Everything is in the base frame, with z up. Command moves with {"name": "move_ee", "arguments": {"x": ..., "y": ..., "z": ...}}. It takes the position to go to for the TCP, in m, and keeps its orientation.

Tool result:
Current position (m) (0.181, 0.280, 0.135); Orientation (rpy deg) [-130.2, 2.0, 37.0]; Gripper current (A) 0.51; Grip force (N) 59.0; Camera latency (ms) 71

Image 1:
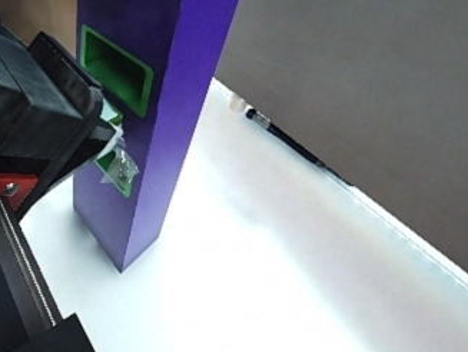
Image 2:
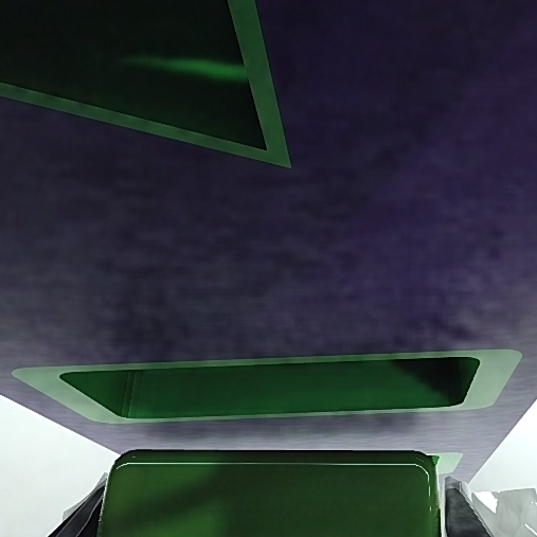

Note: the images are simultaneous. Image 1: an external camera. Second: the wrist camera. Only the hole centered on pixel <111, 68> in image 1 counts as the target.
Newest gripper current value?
0.51 A
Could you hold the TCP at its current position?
{"name": "move_ee", "arguments": {"x": 0.181, "y": 0.280, "z": 0.135}}
